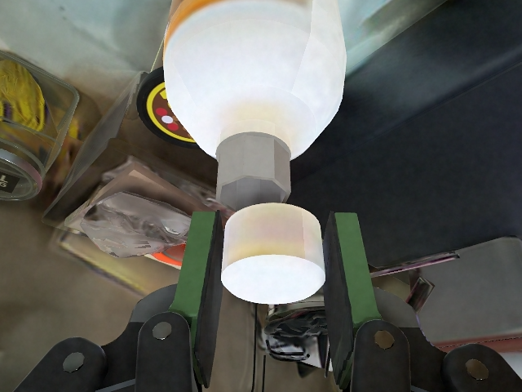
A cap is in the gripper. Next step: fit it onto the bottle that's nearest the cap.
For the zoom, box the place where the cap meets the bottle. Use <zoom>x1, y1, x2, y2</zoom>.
<zoom>170, 130, 370, 330</zoom>
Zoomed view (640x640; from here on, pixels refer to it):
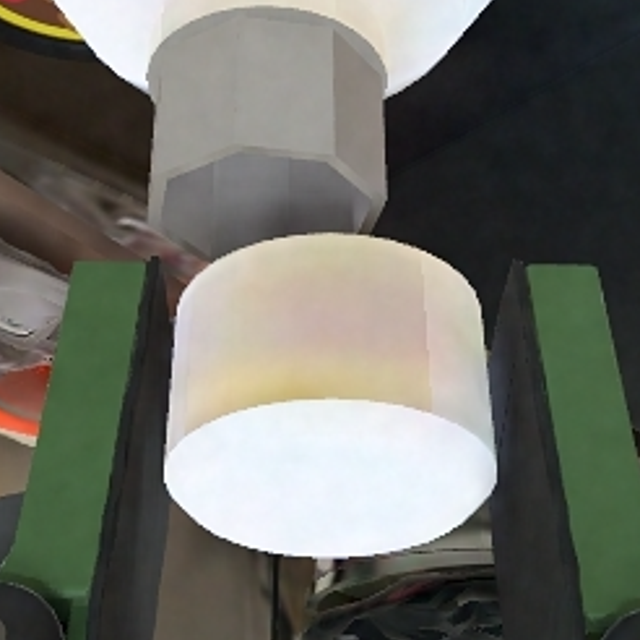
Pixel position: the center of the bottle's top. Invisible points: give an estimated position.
[263, 213]
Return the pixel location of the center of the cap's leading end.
[328, 323]
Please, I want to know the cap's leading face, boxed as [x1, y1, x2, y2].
[177, 232, 480, 398]
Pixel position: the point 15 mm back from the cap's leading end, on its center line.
[329, 449]
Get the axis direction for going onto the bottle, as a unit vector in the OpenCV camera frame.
[0.01, -0.85, 0.52]
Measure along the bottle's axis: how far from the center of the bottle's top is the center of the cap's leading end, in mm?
12 mm
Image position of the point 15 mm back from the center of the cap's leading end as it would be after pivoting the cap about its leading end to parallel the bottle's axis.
[328, 456]
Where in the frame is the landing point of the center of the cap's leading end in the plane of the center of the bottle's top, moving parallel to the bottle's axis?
[328, 225]
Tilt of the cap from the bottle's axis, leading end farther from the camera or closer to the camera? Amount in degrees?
6.3° farther
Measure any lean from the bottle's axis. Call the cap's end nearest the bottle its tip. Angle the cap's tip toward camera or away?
toward
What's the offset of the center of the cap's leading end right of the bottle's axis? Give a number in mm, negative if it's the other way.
7
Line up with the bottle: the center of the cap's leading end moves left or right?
Left
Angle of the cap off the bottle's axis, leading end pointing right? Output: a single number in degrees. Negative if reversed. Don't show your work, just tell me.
-0.2
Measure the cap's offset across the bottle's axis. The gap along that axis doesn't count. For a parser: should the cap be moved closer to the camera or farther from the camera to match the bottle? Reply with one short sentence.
It should be moved closer to the camera.
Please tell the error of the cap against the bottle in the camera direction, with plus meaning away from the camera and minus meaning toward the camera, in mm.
+2 mm
